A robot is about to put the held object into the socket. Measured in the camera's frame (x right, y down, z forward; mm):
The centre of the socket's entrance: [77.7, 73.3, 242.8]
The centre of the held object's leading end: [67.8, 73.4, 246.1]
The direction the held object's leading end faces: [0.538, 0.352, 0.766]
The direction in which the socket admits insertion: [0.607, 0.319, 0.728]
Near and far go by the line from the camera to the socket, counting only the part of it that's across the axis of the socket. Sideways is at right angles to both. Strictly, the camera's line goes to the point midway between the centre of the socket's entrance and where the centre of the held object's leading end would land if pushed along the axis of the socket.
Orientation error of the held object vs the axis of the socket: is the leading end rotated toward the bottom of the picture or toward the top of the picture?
Down
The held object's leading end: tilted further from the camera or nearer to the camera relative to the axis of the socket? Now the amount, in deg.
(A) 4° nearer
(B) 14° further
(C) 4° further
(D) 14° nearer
C
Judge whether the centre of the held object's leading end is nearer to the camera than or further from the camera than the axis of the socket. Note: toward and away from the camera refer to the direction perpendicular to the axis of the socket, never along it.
Further
